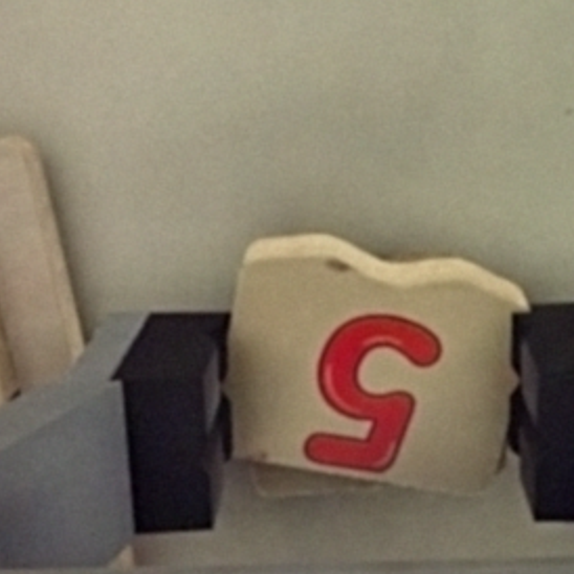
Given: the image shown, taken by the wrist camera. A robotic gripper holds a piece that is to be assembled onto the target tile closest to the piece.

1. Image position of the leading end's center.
(370, 348)
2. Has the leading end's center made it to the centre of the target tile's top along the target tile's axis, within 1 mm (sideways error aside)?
No
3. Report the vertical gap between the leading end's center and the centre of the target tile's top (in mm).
3.3 mm
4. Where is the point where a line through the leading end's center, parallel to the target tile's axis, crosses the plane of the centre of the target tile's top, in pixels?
(370, 335)
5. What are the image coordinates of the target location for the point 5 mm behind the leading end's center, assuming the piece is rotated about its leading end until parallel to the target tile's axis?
(371, 370)
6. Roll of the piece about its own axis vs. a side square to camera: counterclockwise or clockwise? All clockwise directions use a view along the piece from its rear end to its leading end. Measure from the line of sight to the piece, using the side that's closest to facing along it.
Clockwise
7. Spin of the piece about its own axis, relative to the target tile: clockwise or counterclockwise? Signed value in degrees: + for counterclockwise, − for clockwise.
-17
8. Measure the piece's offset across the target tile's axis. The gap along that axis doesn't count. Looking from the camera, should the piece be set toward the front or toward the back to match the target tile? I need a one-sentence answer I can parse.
It should be set toward the back.
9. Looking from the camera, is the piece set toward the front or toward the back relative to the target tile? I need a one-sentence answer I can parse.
It is set toward the front.
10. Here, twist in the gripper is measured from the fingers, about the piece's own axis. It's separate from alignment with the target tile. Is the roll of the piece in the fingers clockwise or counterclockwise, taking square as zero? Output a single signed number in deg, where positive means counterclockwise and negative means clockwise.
-12
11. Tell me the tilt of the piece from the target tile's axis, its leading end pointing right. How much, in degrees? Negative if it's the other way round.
0
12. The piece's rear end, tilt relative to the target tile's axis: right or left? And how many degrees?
0 degrees
